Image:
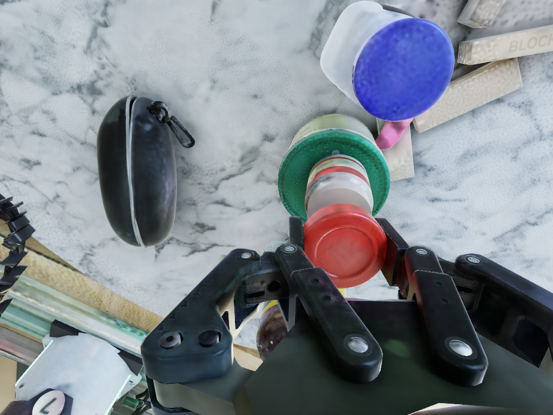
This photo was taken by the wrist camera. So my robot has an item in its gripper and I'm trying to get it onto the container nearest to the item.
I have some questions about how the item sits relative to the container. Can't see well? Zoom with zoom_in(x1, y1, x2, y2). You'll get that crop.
zoom_in(260, 130, 420, 290)
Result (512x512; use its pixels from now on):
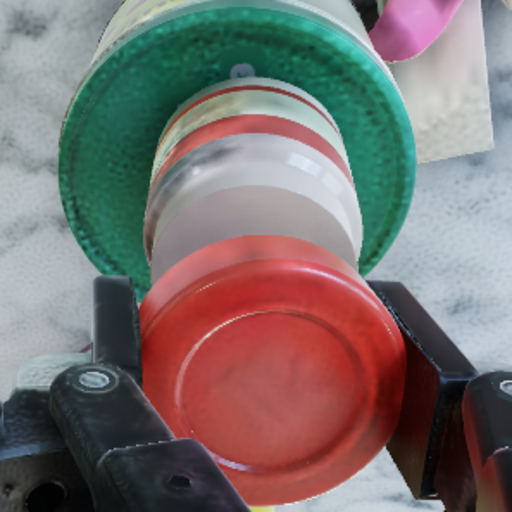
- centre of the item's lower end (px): [254, 354]
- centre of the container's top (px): [251, 276]
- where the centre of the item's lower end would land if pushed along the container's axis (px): [251, 275]
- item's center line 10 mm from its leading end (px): [265, 383]
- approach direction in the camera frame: [0.16, -0.50, 0.85]
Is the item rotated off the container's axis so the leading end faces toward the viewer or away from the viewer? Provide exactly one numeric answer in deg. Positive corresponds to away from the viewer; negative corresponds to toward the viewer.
9
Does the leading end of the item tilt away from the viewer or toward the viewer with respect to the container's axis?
away
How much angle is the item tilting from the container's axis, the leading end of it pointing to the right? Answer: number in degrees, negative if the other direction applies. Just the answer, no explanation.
-9
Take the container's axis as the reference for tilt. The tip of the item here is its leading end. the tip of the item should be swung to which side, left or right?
right
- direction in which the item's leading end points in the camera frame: [0.03, -0.35, 0.93]
